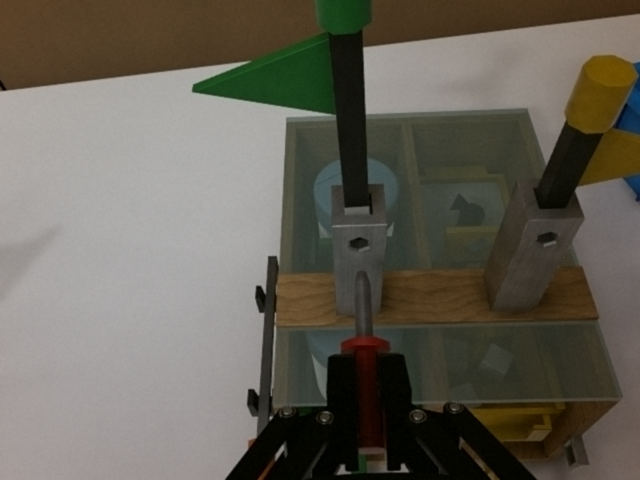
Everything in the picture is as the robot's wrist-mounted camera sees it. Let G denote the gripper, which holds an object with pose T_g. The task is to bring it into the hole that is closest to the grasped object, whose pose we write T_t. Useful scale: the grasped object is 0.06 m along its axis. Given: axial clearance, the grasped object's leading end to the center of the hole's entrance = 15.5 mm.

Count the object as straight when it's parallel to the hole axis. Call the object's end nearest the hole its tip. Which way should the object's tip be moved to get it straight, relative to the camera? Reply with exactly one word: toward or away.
away
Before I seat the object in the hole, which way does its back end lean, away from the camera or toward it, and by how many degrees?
Away from the camera, by 5 degrees.
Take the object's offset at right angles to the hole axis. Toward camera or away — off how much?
5 mm toward the camera.
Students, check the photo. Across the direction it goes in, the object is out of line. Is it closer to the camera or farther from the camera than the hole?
Closer
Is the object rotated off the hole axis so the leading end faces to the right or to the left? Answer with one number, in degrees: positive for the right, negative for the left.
0
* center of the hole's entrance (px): [359, 244]
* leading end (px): [361, 272]
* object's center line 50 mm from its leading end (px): [368, 416]
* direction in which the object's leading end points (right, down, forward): [0.00, -0.86, 0.51]
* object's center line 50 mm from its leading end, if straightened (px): [369, 412]
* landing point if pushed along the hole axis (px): [359, 236]
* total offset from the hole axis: 5 mm
